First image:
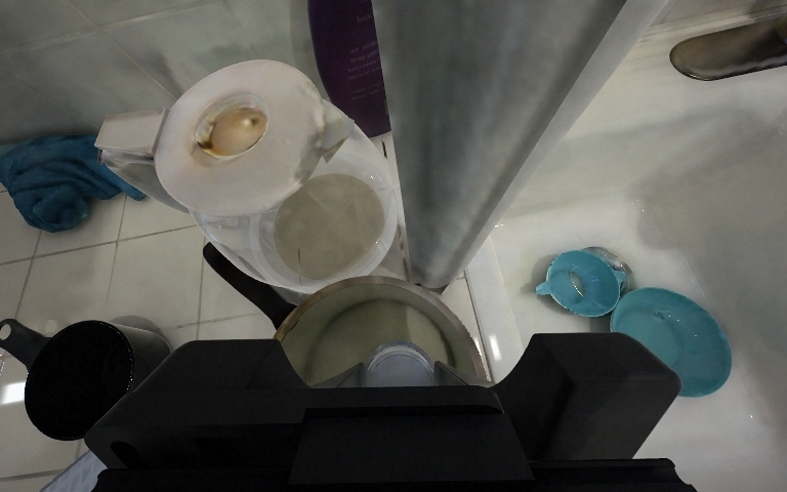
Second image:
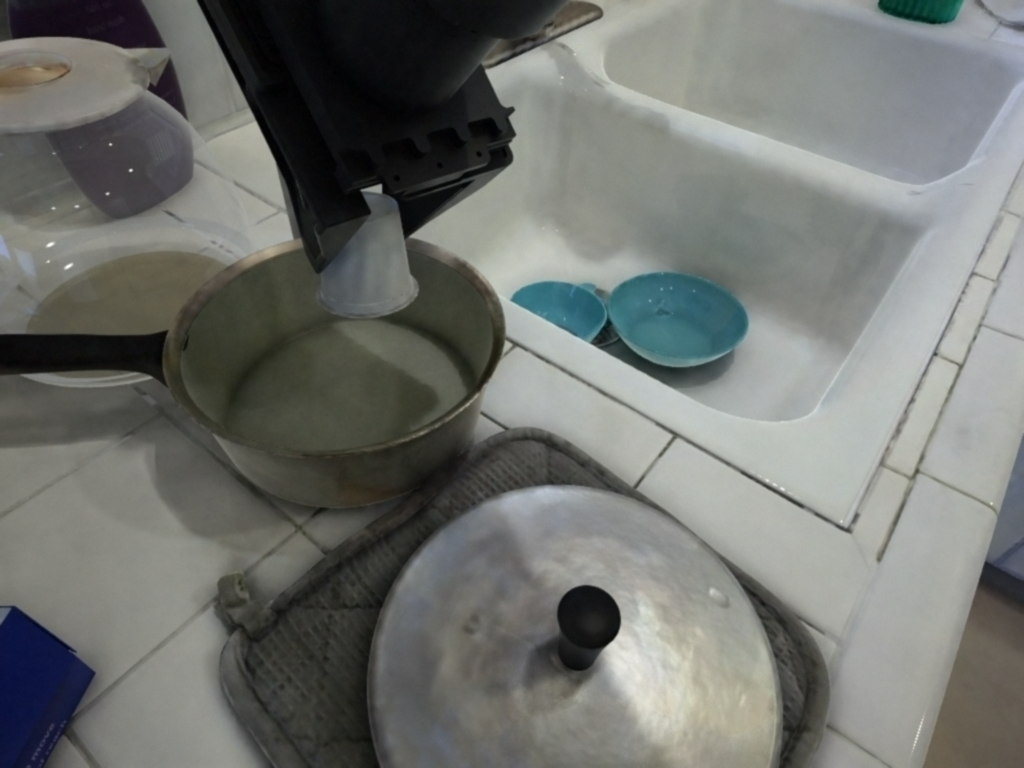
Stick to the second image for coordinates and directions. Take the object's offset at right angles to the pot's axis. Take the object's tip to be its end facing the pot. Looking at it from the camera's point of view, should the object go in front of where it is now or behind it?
front
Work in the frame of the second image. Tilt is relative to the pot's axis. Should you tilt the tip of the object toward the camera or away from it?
away
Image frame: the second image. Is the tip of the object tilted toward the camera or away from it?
toward
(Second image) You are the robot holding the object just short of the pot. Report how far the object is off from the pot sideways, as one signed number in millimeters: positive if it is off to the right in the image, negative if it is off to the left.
+16.2 mm
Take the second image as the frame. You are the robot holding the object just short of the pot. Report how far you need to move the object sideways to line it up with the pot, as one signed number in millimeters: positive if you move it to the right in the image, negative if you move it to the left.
-16.2 mm
